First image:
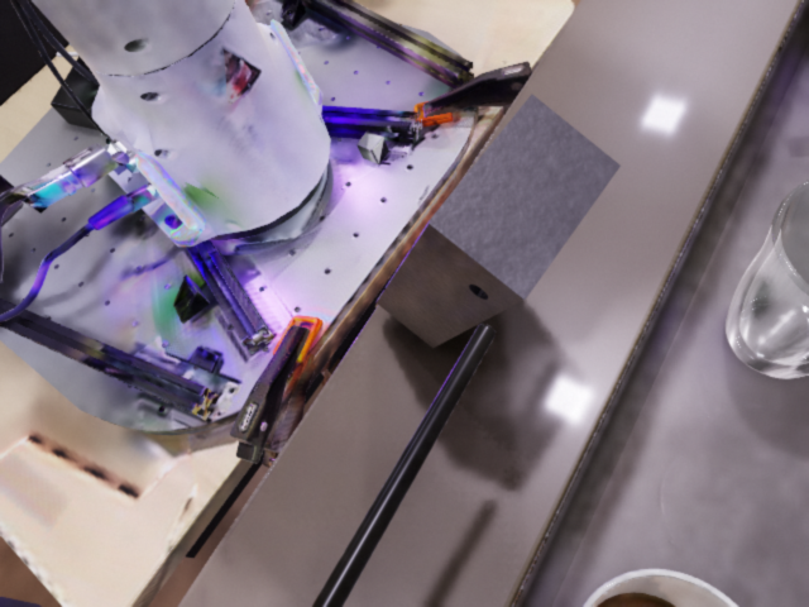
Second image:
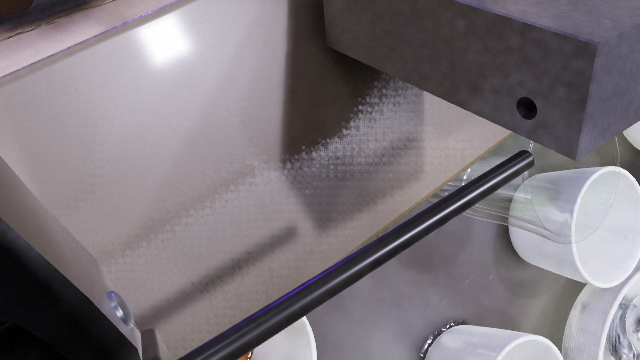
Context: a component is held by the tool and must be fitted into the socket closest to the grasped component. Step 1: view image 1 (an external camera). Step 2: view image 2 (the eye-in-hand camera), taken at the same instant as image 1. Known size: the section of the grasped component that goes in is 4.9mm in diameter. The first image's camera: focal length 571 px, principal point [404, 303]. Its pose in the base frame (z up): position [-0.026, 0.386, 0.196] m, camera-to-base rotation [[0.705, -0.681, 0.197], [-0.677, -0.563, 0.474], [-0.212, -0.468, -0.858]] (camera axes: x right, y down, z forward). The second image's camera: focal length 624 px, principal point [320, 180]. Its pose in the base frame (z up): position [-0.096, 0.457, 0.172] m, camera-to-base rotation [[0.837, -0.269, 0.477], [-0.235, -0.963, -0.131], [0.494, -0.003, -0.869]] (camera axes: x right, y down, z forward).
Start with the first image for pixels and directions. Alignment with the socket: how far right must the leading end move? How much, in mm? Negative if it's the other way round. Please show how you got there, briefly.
Leading end at [488, 326], socket at [478, 292]
Gap along the axis ≈ 8.1 mm
Pushed straight in, it lands at [508, 300]
Its miss has a component of 28.8 px right
Scale that way ≈ 4.15 px/mm
Offset = 28.8 / 4.15 = 6.9 mm
Answer: -6.9
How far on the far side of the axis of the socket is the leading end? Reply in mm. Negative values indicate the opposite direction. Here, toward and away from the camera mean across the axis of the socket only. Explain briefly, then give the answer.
The first image: leading end at [488, 326], socket at [478, 292]
The second image: leading end at [529, 157], socket at [526, 108]
Let g be the gap along the axis, d the offset away from the first image's camera, and s the offset to the right in the first image
s ≈ 6.9 mm
In the first image it looks 5.1 mm out along the axis: 0.93 g + 0.36 d - 0.01 s = 5.1
In the second image it looks 9.7 mm across the axis (down is positive): -0.6 d + 0.8 s = 9.7
Solving: g = 8.3 mm, d = -7.0 mm
Answer: -7.0
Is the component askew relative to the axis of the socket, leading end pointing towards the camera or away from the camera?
towards
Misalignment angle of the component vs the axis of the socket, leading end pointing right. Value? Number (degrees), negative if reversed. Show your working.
Leading end at [488, 326]
50 mm back along its center line: [376, 522]
If it were straight, that would be at [355, 510]
The difference has a component of 24.1 px right
At about 4.76 px/mm, that's 24.1 / 4.76 = 5.1 mm
Its tail end leans asin(5.1 / 50) = 6° that way, so its leading end points left
Answer: -6
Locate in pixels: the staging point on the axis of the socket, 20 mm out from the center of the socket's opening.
[431, 354]
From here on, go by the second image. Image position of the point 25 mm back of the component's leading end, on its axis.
[442, 211]
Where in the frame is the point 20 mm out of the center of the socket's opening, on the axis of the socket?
[466, 141]
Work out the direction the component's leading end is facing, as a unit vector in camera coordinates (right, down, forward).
[0.82, -0.46, 0.32]
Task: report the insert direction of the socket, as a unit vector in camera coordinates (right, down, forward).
[0.79, -0.41, 0.45]
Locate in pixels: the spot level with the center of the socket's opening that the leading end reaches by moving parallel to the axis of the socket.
[552, 143]
